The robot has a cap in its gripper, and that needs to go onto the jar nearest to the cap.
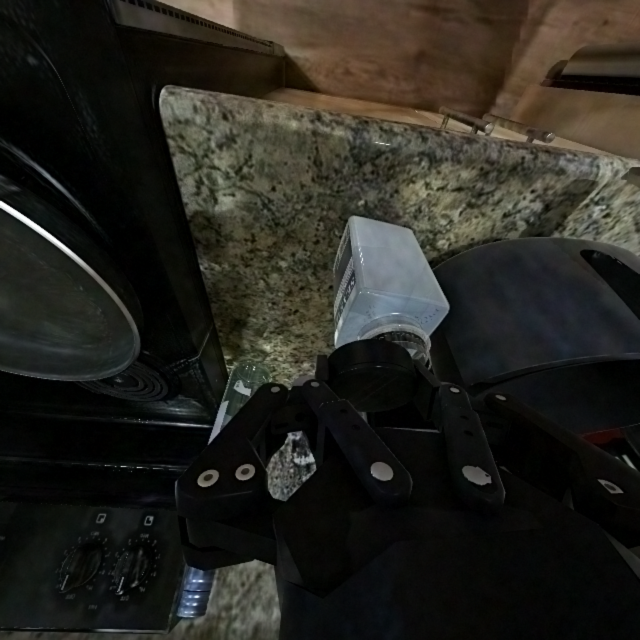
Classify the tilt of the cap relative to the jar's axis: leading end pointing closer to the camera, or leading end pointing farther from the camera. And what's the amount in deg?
0 degrees
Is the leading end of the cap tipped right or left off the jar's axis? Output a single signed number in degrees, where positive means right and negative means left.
0
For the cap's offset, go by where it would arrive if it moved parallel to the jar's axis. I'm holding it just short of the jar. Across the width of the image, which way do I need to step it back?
To the right.
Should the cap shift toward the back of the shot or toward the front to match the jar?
Toward the back
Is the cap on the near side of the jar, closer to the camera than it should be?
Yes
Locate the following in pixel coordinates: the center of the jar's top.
x=395, y=367
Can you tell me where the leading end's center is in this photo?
x=367, y=365
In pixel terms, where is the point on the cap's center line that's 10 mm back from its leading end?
x=369, y=379
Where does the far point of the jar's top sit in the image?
x=397, y=385
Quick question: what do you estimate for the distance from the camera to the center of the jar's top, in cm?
18.9 cm
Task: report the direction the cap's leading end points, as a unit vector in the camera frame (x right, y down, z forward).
[0.03, -0.71, 0.70]
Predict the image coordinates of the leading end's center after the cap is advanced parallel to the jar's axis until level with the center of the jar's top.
x=366, y=354
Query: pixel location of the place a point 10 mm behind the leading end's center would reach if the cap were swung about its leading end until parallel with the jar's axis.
x=369, y=379
